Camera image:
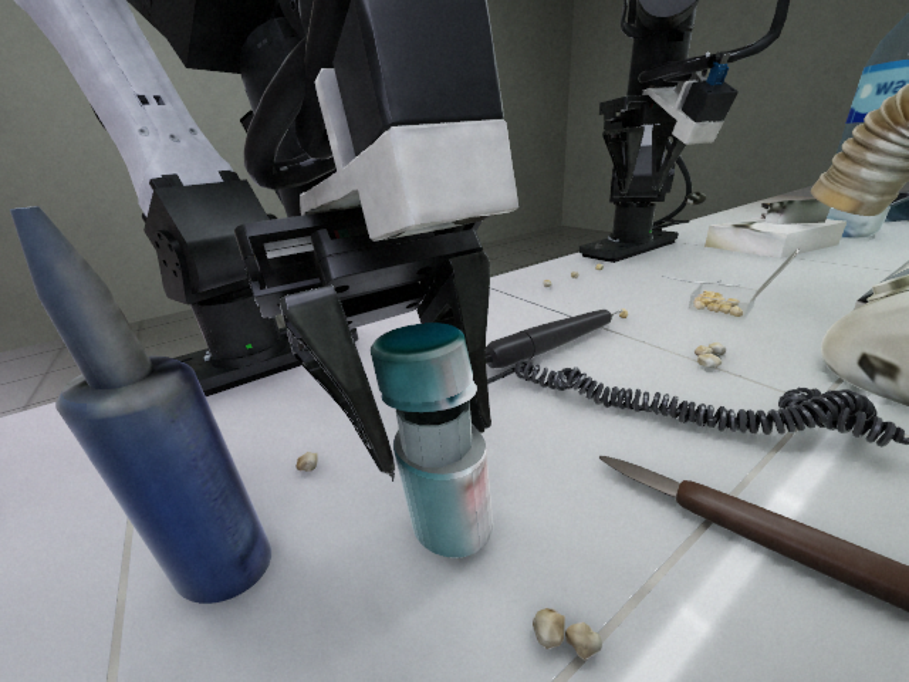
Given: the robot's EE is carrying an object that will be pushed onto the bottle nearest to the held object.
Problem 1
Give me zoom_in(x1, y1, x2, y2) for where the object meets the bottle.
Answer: zoom_in(330, 310, 480, 460)
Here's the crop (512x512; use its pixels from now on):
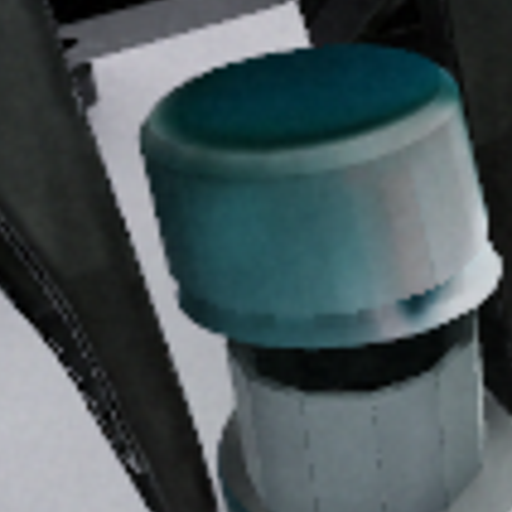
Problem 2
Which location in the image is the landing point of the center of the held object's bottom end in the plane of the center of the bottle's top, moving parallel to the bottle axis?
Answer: (339, 300)
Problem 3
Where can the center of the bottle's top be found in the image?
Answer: (351, 320)
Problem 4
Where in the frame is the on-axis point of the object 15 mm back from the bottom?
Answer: (316, 159)
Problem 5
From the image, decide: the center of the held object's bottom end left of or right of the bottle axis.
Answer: left
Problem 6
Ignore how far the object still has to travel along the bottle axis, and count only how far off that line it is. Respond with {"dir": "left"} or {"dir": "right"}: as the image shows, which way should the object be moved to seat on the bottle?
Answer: {"dir": "right"}
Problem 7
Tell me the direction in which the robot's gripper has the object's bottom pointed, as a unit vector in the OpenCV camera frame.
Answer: [0.13, 0.95, 0.30]
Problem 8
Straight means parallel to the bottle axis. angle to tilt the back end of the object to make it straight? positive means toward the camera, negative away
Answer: +9.2°
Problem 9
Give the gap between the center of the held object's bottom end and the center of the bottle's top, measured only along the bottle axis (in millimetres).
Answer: 4.2
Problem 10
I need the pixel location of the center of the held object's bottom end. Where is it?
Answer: (335, 272)
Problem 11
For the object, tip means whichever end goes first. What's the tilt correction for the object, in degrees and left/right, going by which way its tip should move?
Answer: 2.5° left
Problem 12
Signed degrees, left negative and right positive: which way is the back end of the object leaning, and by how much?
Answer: -2.5°
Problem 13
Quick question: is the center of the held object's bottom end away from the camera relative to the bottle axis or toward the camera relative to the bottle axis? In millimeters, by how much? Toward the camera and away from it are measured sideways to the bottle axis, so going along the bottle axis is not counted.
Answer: 4.5 mm away
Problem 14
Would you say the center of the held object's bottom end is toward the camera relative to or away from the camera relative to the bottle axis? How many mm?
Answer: 4.5 mm away
